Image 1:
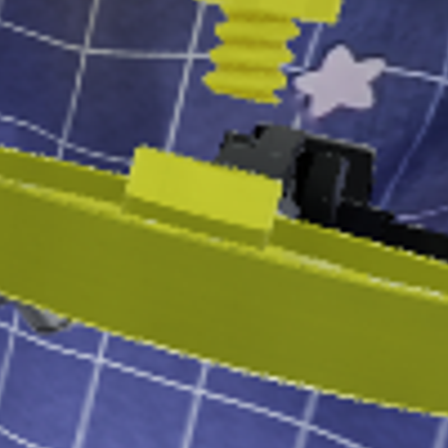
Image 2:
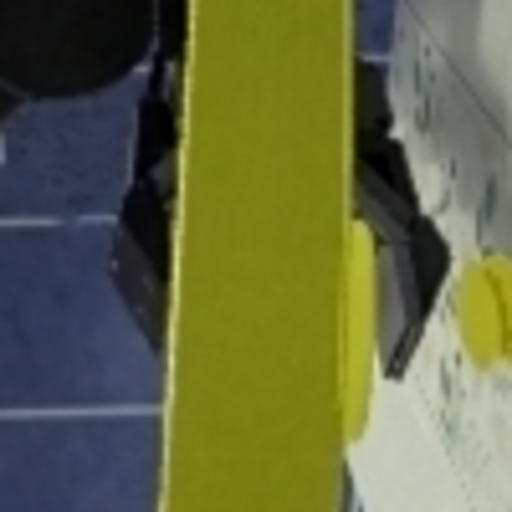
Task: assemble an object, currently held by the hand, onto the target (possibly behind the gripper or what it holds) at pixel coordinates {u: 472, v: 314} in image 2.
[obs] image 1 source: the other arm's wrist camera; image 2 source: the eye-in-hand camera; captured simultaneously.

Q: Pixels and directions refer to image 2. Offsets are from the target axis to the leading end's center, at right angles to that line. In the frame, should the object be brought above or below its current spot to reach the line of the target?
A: Above
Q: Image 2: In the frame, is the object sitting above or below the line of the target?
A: Below
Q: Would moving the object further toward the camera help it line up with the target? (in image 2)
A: Yes
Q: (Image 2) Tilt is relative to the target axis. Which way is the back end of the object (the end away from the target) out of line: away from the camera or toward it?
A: Away from the camera
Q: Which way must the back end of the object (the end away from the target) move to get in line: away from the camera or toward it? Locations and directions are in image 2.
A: Toward it
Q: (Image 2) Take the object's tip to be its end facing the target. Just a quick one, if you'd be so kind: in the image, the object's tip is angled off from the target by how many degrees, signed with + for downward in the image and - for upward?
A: +4°
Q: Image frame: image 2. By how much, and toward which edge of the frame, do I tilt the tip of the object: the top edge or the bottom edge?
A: 4° toward the top edge
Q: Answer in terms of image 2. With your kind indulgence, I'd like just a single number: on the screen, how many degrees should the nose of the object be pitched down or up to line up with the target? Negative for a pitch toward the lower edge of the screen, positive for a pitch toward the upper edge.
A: +4°
